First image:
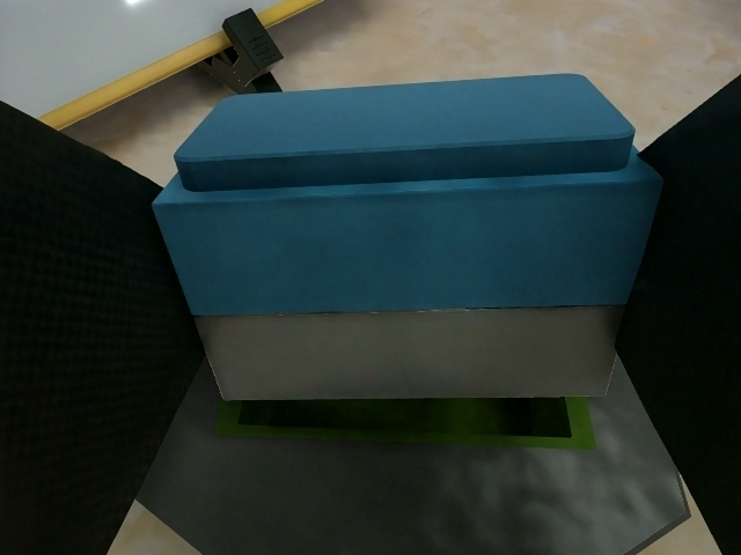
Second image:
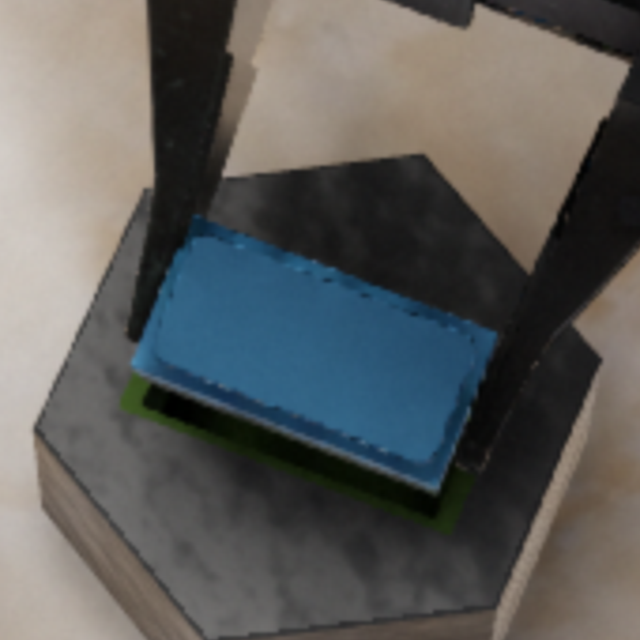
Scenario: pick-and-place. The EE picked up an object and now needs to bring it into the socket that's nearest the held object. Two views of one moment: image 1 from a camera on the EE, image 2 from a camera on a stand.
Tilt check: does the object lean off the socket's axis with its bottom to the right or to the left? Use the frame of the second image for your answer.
Right

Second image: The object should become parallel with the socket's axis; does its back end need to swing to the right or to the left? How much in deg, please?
Right, 2°

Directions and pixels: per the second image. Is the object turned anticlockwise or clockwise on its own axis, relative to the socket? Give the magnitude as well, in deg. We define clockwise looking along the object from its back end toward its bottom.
0°

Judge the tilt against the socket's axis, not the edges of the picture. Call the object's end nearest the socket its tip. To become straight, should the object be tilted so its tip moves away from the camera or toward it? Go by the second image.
It should be tilted so its tip moves toward the camera.

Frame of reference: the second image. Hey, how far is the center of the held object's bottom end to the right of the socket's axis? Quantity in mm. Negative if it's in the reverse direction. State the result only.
+0.1

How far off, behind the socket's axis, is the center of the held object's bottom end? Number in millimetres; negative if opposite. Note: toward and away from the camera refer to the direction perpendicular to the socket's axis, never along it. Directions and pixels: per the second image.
+1.6

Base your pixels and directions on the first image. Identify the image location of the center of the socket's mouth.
(403, 355)

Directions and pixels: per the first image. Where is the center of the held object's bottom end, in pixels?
(407, 334)

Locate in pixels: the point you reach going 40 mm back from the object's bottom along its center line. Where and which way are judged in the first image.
(397, 131)

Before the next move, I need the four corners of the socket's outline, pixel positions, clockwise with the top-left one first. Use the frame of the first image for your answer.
(265, 287), (546, 296), (572, 437), (237, 424)

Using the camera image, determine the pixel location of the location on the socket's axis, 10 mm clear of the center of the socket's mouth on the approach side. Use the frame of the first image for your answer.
(405, 331)

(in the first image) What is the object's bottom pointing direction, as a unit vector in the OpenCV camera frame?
[0.08, 0.80, 0.59]

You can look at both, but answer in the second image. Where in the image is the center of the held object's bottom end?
(318, 364)

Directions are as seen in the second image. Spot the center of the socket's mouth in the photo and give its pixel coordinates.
(317, 393)

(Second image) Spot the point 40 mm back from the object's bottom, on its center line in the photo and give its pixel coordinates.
(313, 349)

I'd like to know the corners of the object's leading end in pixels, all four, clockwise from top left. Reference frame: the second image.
(201, 234), (496, 349), (437, 496), (142, 380)

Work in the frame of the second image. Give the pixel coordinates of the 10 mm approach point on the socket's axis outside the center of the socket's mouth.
(317, 374)

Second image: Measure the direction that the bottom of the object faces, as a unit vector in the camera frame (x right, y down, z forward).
[0.11, 0.04, 0.99]

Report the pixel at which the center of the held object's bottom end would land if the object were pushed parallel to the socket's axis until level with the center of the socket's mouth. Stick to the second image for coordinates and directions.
(317, 386)

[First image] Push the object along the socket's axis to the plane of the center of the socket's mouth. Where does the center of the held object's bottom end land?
(405, 361)

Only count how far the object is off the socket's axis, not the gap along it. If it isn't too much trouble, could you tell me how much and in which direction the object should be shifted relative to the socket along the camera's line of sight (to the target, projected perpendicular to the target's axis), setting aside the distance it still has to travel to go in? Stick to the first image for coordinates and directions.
1.5 mm away from the camera

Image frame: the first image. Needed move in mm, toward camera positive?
-1.5 mm
